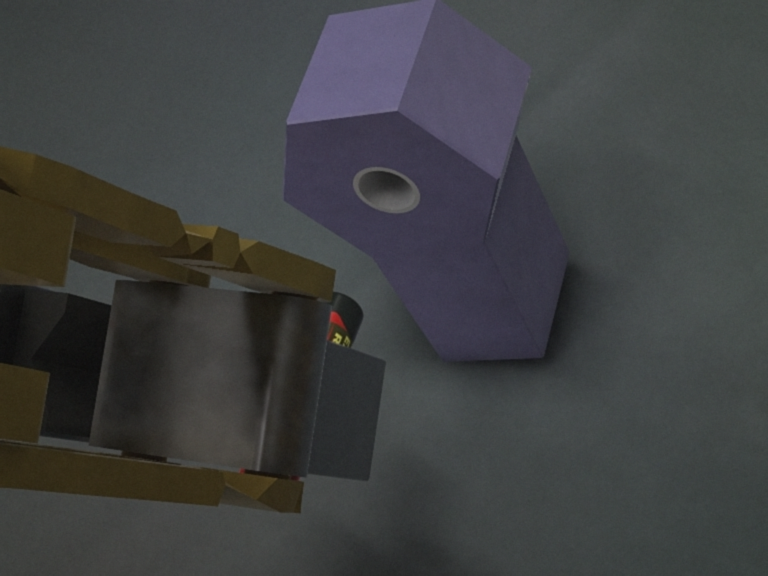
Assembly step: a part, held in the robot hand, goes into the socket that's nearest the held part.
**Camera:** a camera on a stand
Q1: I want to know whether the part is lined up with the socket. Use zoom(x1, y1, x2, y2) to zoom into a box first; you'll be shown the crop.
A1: zoom(240, 110, 510, 380)
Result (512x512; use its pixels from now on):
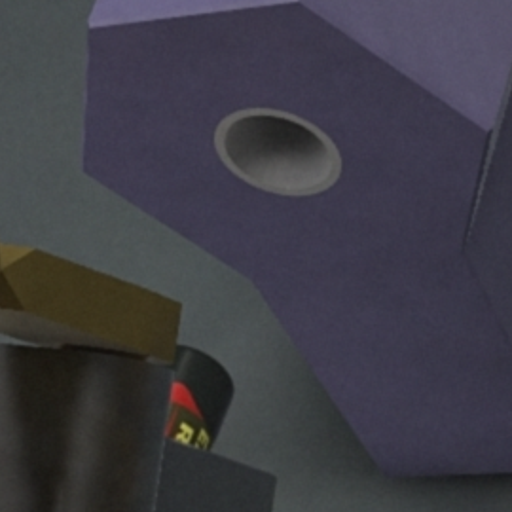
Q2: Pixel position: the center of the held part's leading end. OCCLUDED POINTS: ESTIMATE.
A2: [190, 368]
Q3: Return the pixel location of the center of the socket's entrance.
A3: [277, 152]
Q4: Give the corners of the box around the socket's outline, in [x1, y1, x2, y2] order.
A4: [223, 115, 331, 189]
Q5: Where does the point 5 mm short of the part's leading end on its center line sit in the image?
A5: [175, 405]
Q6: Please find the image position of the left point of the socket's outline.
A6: [224, 134]
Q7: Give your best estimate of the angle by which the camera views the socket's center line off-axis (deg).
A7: 52.4
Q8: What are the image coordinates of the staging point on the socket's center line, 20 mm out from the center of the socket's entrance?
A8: [226, 302]
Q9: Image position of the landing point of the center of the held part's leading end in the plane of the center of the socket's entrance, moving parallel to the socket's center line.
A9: [251, 191]
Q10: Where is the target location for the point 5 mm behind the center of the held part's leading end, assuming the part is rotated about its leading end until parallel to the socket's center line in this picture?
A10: [176, 408]
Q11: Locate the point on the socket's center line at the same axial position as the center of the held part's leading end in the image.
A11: [216, 331]
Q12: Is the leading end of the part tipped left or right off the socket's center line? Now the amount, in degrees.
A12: 2.7 degrees right
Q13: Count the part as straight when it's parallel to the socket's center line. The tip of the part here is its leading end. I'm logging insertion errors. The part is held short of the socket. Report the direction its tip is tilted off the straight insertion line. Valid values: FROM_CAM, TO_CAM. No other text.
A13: FROM_CAM
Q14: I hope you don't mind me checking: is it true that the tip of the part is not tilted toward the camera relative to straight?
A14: Yes
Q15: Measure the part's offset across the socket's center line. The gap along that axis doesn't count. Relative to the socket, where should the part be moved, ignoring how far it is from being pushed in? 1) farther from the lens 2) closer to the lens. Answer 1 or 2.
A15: 2
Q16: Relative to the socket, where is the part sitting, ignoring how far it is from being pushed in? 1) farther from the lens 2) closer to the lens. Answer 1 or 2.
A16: 1
